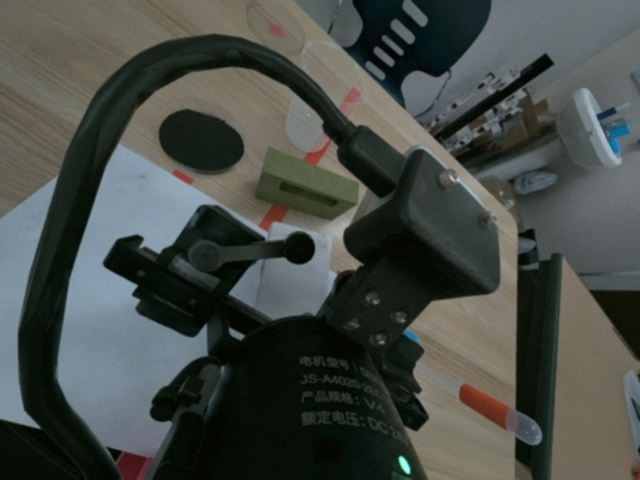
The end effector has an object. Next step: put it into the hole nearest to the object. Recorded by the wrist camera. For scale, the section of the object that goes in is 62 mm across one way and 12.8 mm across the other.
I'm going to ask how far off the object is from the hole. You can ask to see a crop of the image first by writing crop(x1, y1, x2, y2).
crop(220, 160, 430, 370)
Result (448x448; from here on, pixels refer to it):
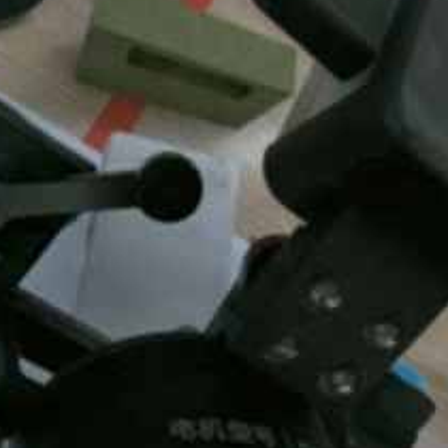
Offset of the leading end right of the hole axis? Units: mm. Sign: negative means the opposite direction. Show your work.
Leading end at x=176, y=148, hole at x=191, y=75
Gap along the axis ≈ 44.3 mm
Pushed straight in, it lands at x=189, y=64
Its miss has a component of 3.8 px left
Scale that way ≈ 2.0 px/mm
Offset = 3.8 / 2.0 = 1.9 mm
=> -1.9
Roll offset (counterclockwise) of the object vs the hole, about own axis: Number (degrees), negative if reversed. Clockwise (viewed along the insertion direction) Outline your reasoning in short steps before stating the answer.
Across its leading end, its midline runs from x=110, y=131 to x=234, y=163
Matched to the hole, that would run from x=110, y=131 to x=234, y=163
So it's rolled about 0°
=> 0
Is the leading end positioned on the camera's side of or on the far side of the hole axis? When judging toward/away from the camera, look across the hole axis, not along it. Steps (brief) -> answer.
Leading end at x=176, y=148, hole at x=191, y=75
Gap along the axis ≈ 44.3 mm
Pushed straight in, it lands at x=189, y=64
Its miss has a component of 11.0 px towards the camera
Scale that way ≈ 1.01 px/mm
Offset = 11.0 / 1.01 = 10.9 mm
=> camera's side
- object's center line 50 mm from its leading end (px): x=159, y=259
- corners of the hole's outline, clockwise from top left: x=132, y=45, x=256, y=88, x=240, y=100, x=124, y=62
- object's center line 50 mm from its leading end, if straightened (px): x=159, y=259
